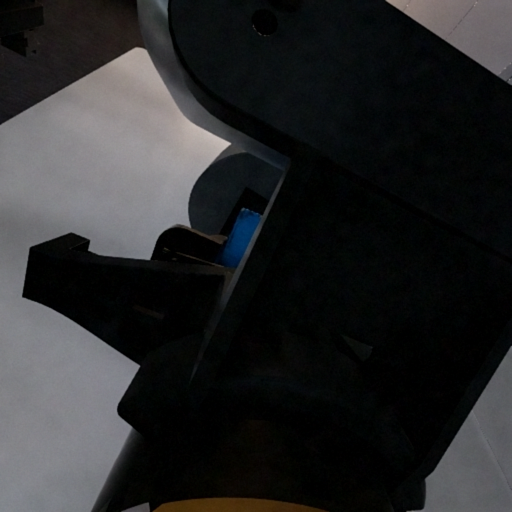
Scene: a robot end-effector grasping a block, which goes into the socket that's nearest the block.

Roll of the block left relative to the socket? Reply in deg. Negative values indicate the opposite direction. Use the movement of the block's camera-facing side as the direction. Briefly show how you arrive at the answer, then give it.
Across its leading end, its midline runs from (233, 225) to (295, 252)
Matched to the socket, that would run from (234, 223) to (293, 253)
So it's rolled about 6° left
Answer: 6

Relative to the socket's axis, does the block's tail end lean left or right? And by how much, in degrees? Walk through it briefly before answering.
Leading end at (265, 239)
10 mm back along its center line: (261, 250)
If it were straight, that would be at (262, 247)
The difference has a component of 0.2 px left
At about 1.4 px/mm, that's 0.2 / 1.4 = 0.1 mm
Its tail end leans asin(0.1 / 10) = 1° that way, so its leading end points right
Answer: 1° left

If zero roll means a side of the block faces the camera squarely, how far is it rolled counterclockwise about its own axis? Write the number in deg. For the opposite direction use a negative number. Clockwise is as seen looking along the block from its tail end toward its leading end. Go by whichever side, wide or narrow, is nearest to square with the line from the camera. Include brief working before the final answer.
Across its leading end, its midline runs from (233, 225) to (295, 252)
Square to the camera, that would run from (232, 228) to (297, 249)
So it's rolled about 10° clockwise
Answer: -10

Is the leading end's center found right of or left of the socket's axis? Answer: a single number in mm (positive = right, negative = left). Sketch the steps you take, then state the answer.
Leading end at (265, 239), socket at (260, 230)
Gap along the axis ≈ 9.7 mm
Pushed straight in, it lands at (267, 231)
Its miss has a component of 7.0 px right
Scale that way ≈ 1.3 px/mm
Offset = 7.0 / 1.3 = 5.4 mm
Answer: 5.4

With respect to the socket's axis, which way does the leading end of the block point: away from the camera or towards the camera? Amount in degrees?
19° towards

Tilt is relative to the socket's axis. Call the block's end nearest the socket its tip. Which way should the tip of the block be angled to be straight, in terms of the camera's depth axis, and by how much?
Away from the camera, 19°
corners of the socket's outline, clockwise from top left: (246, 186), (308, 224), (271, 265), (218, 235)
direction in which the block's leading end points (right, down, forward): [0.28, -0.83, 0.48]
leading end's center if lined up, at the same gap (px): (257, 237)
